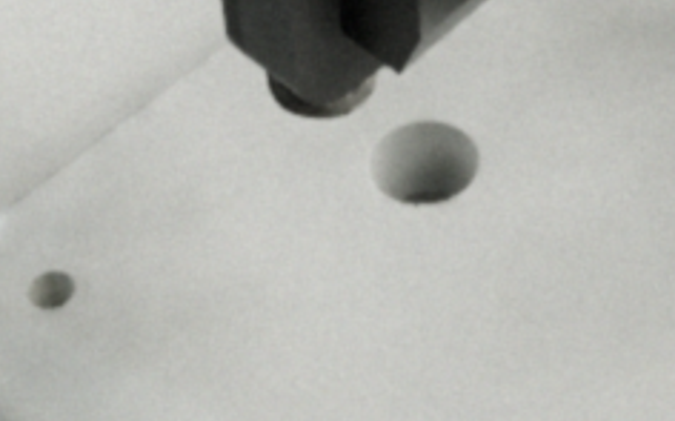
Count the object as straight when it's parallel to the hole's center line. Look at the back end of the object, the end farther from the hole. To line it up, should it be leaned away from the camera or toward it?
Away

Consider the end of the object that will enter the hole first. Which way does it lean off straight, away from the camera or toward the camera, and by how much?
Away from the camera, 6°

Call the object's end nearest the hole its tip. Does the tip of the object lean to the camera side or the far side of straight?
It leans to the far side, by 6°.

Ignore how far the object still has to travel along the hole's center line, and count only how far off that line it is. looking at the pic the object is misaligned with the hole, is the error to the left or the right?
to the left

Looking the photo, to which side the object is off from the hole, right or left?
Left

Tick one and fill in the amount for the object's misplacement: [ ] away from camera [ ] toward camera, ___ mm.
Toward camera, 7.6 mm

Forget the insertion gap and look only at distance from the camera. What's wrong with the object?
Too close to the camera.
